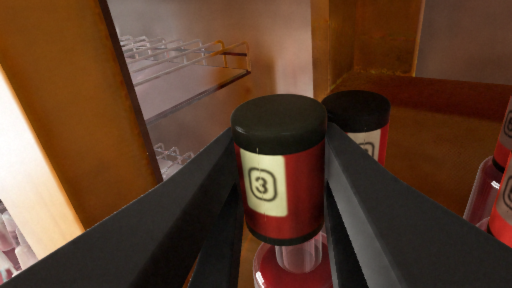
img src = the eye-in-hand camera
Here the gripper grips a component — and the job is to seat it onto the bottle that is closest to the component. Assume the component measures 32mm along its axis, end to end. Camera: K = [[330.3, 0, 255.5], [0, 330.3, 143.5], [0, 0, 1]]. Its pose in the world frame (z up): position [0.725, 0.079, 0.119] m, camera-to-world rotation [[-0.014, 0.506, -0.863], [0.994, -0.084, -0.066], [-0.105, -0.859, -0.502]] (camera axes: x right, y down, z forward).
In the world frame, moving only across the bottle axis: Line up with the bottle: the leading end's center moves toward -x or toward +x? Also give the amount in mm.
+x, 1.6 mm
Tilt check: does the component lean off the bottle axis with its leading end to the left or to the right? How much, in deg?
left, 0.7 degrees
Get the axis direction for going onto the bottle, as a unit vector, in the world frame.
[0.00, 0.00, -1.00]
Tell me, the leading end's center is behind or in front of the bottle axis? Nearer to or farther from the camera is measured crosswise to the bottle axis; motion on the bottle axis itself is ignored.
behind
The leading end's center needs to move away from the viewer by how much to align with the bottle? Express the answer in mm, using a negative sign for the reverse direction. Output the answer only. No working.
-1.5
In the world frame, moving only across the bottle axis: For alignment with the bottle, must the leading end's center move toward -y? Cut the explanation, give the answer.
no
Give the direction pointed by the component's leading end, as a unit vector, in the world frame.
[0.02, -0.01, -1.00]
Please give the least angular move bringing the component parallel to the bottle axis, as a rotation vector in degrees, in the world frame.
[1, 1, 0]
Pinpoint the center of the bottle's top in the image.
(297, 225)
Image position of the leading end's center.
(284, 216)
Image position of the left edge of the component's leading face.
(245, 217)
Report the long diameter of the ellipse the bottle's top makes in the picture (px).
48 px
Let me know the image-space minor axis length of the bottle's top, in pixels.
34 px
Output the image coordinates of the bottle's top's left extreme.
(273, 227)
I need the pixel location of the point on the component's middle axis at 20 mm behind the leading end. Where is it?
(280, 154)
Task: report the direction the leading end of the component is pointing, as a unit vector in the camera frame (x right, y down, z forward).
[0.09, 0.87, 0.49]
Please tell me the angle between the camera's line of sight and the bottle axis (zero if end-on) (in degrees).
45.5 degrees
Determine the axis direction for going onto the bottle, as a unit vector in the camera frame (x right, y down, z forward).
[0.11, 0.86, 0.50]
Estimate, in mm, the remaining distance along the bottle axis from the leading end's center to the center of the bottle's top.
2.3 mm
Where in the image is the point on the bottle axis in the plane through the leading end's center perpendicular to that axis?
(296, 219)
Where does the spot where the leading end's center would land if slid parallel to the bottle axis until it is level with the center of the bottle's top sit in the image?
(285, 222)
